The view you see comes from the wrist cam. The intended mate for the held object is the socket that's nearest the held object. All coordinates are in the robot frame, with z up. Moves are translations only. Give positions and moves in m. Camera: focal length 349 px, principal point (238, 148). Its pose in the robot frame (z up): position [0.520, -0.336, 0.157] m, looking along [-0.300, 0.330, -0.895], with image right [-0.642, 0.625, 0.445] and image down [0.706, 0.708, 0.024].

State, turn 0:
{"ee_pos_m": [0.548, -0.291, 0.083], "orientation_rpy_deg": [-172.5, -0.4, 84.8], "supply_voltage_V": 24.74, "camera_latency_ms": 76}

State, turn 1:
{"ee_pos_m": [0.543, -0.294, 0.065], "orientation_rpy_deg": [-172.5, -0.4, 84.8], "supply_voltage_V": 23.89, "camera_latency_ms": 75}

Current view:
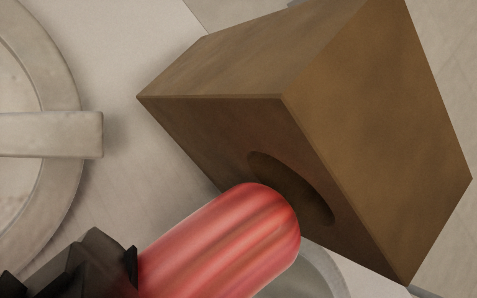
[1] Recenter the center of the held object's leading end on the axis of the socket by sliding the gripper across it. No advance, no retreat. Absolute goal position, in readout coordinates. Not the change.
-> [0.543, -0.295, 0.066]
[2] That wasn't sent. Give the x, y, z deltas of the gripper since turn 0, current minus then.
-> [-0.005, -0.003, -0.018]
